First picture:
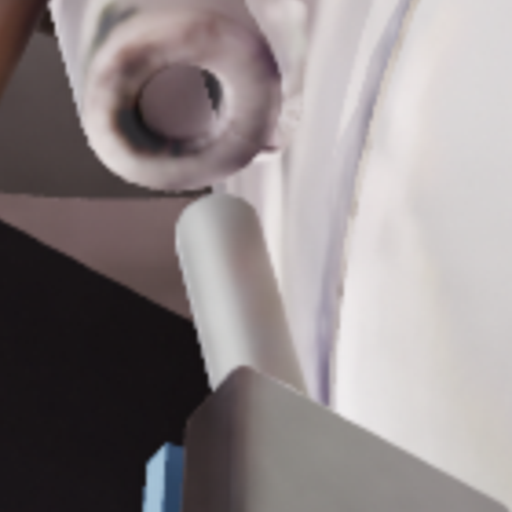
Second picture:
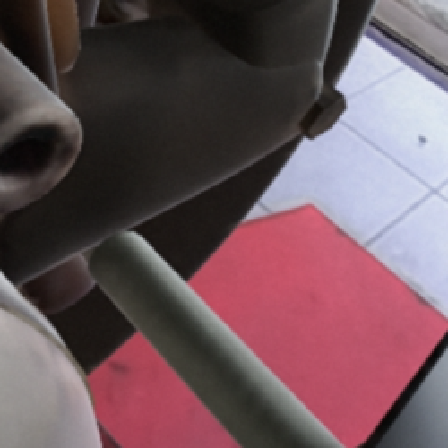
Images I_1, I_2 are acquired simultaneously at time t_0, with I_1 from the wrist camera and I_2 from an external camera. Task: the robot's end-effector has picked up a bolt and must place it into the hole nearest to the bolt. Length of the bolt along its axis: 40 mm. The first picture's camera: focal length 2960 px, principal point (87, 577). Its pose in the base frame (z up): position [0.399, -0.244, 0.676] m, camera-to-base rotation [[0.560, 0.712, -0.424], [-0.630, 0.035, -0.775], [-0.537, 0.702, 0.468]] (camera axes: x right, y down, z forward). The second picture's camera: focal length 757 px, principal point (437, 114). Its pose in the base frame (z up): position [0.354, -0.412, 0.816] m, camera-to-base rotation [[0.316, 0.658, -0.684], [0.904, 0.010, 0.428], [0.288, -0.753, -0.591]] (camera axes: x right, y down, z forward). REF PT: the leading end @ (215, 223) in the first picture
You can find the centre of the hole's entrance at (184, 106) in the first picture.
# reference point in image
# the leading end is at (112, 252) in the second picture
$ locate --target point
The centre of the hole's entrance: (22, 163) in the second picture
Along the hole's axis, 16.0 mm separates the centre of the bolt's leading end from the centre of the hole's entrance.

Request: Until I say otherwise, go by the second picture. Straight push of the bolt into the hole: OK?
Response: Not yet. Tilt the bolt's tail end 7 degrees away from the camera, pivoting on its leading end. Then guide it straight in.
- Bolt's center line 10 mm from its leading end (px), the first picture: (240, 317)
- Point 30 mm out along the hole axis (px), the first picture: (253, 333)
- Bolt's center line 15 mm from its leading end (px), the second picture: (199, 346)
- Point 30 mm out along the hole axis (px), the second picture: (200, 344)
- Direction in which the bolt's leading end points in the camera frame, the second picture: [-0.73, -0.50, 0.45]
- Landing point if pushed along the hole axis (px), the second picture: (23, 161)
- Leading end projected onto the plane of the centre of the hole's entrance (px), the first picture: (181, 108)
